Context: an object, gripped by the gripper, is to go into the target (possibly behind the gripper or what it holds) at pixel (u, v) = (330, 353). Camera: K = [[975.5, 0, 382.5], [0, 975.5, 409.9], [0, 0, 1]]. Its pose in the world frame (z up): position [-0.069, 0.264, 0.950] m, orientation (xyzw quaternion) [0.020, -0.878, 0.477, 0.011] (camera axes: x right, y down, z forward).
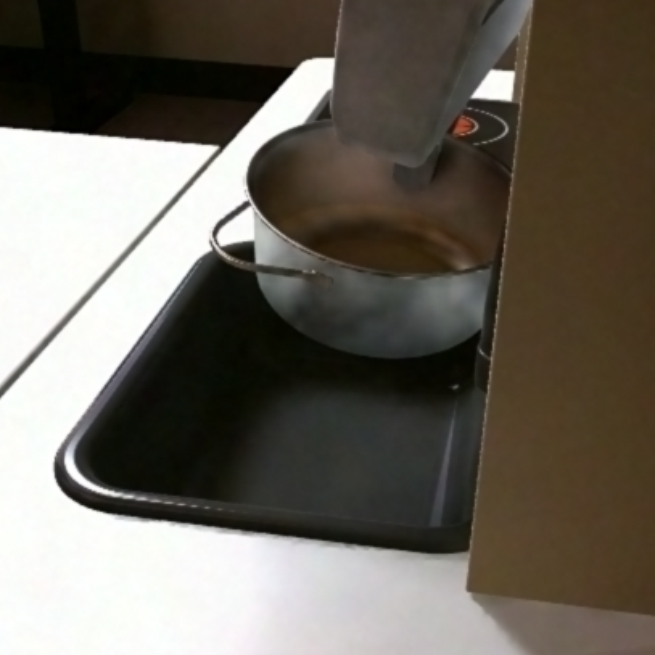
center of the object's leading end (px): (375, 291)
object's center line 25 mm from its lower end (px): (382, 244)
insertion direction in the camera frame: [-0.04, 0.84, 0.54]
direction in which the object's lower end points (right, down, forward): [-0.14, 0.72, 0.69]
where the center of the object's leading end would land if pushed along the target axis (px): (373, 342)
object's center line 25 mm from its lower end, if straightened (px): (377, 239)
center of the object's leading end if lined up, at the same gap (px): (330, 301)
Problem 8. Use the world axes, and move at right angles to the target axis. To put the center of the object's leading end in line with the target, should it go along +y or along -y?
+y
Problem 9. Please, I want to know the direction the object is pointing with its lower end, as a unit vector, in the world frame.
[0.10, -0.18, -0.98]
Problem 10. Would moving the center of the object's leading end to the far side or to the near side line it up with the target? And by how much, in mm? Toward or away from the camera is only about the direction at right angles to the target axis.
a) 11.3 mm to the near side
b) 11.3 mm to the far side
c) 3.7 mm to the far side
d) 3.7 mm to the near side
a
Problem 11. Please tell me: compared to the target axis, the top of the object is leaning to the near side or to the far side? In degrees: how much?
11° to the near side
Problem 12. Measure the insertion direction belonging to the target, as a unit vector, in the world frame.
[0.00, 0.00, -1.00]
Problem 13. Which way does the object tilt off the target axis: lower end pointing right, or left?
left
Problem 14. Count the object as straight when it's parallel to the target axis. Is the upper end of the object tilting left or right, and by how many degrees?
Right, 5 degrees
